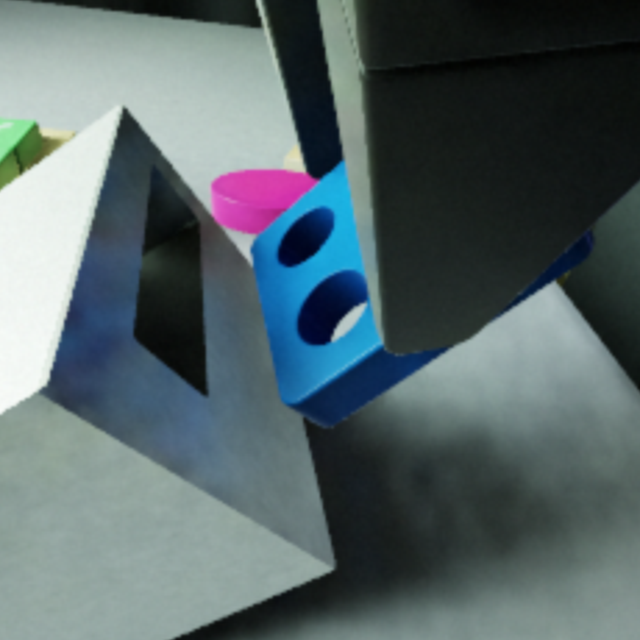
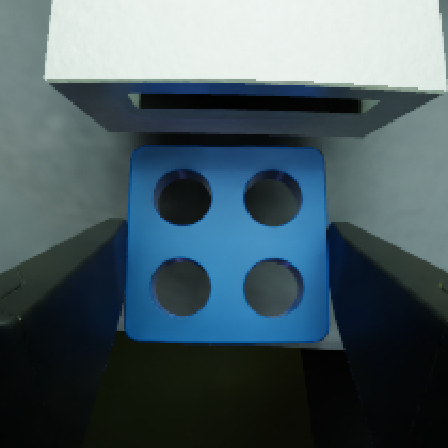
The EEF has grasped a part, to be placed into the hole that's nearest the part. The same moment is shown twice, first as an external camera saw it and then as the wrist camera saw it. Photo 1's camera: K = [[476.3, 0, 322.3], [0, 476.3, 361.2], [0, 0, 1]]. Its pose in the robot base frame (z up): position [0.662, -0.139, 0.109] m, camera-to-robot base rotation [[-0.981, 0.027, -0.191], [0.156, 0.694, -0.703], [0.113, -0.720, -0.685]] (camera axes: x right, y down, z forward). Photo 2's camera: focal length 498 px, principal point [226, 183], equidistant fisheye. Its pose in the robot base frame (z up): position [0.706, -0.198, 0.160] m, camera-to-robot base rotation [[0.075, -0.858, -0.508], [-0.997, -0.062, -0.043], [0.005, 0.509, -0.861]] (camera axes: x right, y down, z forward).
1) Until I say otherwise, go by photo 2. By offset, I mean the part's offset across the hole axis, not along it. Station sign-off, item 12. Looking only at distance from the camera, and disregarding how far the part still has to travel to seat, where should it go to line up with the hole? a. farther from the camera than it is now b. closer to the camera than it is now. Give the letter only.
b

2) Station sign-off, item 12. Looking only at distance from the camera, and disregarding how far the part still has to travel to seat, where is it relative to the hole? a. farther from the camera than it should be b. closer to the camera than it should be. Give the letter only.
a

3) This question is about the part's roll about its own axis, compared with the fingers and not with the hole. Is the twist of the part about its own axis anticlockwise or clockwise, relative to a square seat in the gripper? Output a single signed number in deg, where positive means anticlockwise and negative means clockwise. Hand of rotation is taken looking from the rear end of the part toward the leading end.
0

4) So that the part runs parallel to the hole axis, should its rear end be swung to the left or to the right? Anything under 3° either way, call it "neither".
neither

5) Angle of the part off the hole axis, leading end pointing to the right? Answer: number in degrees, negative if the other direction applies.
-1

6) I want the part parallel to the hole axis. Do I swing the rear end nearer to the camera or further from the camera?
Further

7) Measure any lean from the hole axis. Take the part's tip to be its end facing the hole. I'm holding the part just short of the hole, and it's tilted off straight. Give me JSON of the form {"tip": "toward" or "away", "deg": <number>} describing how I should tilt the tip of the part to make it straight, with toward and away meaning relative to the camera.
{"tip": "toward", "deg": 10}
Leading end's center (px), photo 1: [278, 325]
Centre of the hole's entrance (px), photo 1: [175, 261]
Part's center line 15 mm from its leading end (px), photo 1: [346, 272]
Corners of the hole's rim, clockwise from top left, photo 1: [152, 162], [199, 219], [208, 399], [132, 338]
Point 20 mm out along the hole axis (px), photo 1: [283, 194]
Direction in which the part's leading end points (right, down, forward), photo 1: [-0.77, 0.55, 0.32]
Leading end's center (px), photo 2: [227, 150]
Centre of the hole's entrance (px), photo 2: [253, 103]
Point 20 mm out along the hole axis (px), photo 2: [252, 202]
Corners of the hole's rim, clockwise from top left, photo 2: [126, 93], [381, 100], [361, 114], [137, 108]
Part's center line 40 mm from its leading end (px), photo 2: [226, 324]
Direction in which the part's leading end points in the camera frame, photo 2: [0.01, -0.97, 0.24]
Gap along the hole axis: 7.6 mm
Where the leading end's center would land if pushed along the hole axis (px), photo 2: [228, 119]
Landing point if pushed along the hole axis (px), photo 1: [241, 346]
